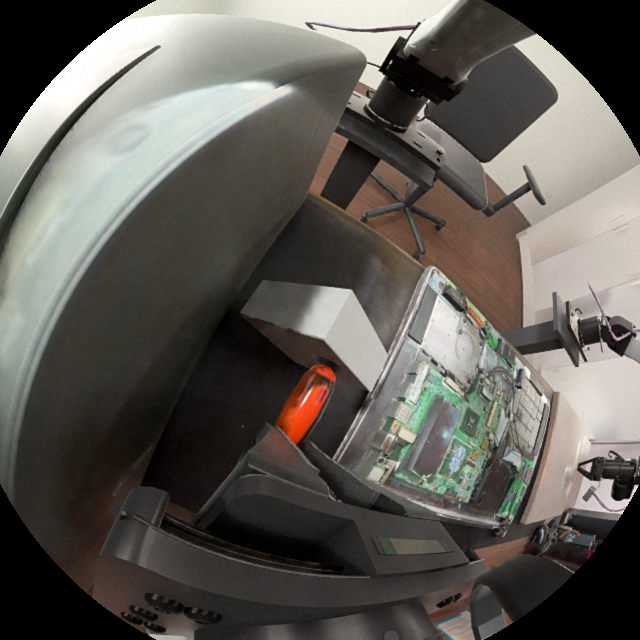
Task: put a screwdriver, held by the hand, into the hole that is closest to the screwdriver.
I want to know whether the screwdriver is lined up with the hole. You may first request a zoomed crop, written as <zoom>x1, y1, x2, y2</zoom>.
<zoom>260, 310, 400, 450</zoom>
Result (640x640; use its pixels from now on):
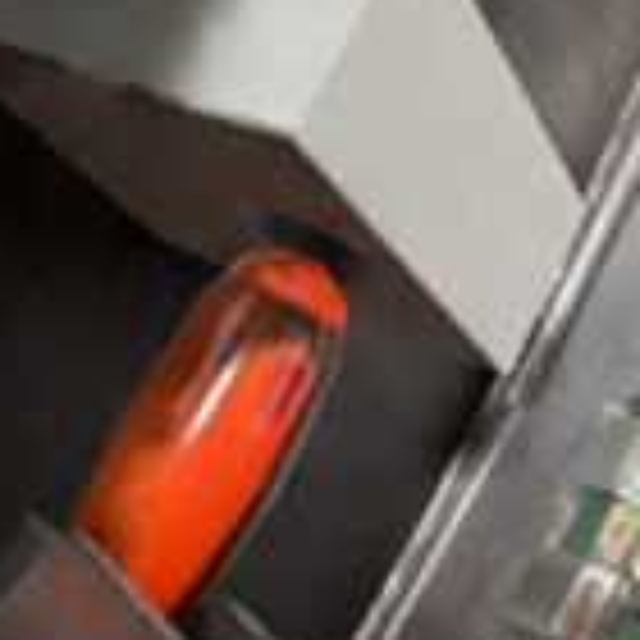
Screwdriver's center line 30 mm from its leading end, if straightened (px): (178, 490)
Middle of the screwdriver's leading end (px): (306, 262)
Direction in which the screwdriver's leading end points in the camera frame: [0.48, -0.81, 0.33]
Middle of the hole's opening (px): (315, 249)
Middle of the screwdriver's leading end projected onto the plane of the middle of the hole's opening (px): (316, 245)
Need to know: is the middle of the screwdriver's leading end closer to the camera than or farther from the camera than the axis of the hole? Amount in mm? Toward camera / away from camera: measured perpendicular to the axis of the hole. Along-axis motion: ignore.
Can't tell exactly from this view: somewhere between 5.0 mm closer and 6.0 mm farther. I'd look again from closer, or from another side.
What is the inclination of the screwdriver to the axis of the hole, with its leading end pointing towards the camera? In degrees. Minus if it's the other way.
0
